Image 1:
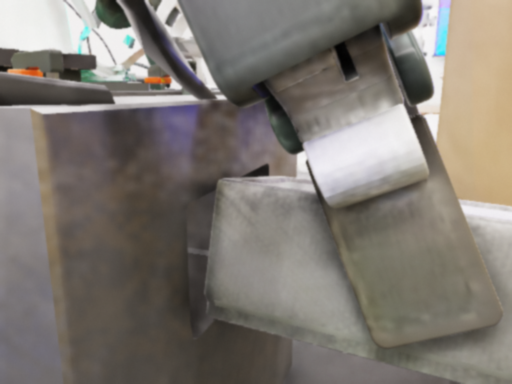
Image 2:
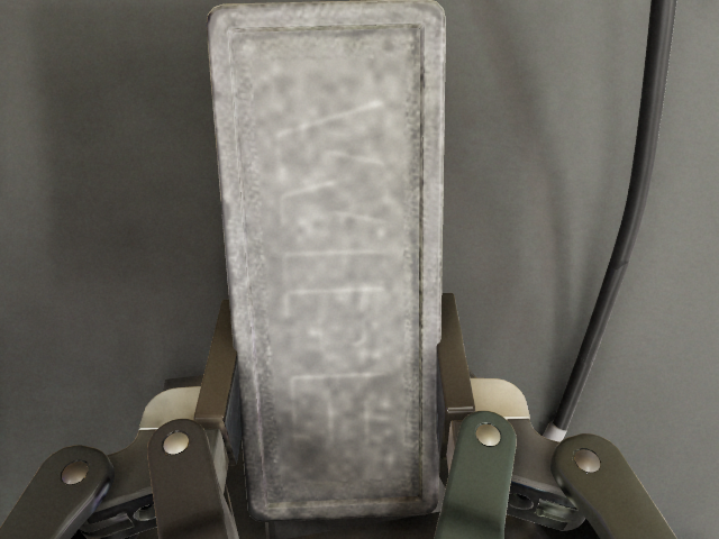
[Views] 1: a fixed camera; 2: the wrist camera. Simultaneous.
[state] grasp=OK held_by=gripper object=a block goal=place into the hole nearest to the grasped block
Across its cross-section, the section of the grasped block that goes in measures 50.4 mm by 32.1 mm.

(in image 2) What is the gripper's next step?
Tilt the block's back end 3° closer to the camera, pivoting on its leading end. Roll it 11° counterclockwise, as seen from its back end. Shift the block 2.4 mm right and 1.6 mm farther from the camera. Then slide it straight in.
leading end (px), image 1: (245, 231)
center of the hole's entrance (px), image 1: (236, 238)
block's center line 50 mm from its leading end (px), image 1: (443, 268)
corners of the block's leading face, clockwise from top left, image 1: (213, 174), (278, 175), (266, 269), (197, 314)
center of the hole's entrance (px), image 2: (352, 485)
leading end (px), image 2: (344, 485)
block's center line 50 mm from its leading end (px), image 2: (338, 321)
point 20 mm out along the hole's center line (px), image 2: (351, 425)
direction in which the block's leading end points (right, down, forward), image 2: [0.03, 0.96, 0.26]
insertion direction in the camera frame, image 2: [0.01, 0.95, 0.32]
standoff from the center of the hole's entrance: 1.4 mm
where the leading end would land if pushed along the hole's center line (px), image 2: (344, 489)
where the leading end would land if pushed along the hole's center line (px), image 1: (240, 231)
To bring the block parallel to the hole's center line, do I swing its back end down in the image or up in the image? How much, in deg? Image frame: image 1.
up, 3°
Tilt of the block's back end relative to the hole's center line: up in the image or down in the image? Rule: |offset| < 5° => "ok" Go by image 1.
ok
